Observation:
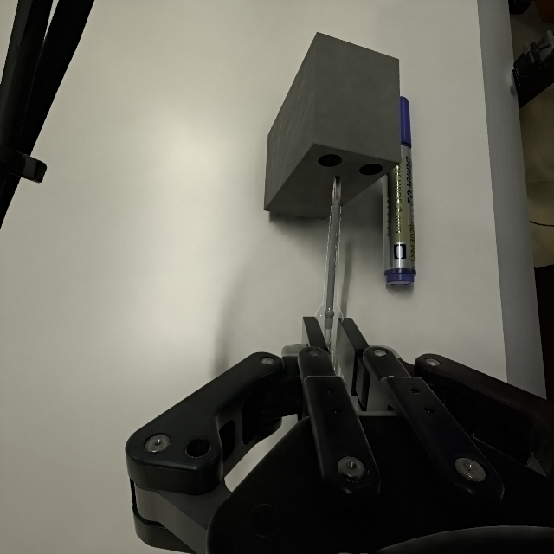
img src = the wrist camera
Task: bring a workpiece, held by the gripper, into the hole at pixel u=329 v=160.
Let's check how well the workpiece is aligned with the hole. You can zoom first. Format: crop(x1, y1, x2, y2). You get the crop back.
crop(270, 140, 390, 260)
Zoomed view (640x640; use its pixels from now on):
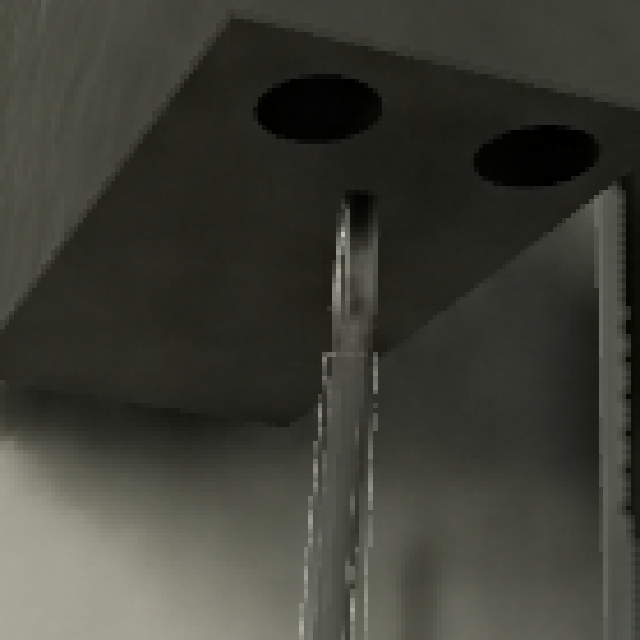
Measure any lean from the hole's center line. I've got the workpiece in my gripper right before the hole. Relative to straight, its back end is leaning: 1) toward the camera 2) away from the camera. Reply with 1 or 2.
2
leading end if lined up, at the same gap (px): (317,155)
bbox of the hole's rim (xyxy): [255, 75, 383, 142]
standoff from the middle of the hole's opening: 4 mm
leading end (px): (360,192)
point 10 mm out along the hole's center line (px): (316,221)
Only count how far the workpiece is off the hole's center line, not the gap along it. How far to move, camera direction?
7 mm toward the camera.
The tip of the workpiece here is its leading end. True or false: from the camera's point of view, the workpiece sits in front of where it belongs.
False
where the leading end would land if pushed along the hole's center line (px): (361,149)
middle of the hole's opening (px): (318,110)
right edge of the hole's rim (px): (383,107)
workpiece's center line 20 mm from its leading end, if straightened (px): (357,412)
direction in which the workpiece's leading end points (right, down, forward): [0.03, -0.98, -0.17]
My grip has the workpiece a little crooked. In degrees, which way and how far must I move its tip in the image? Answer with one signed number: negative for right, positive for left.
3°
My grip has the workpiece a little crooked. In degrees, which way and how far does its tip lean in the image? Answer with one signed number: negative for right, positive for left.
-3°
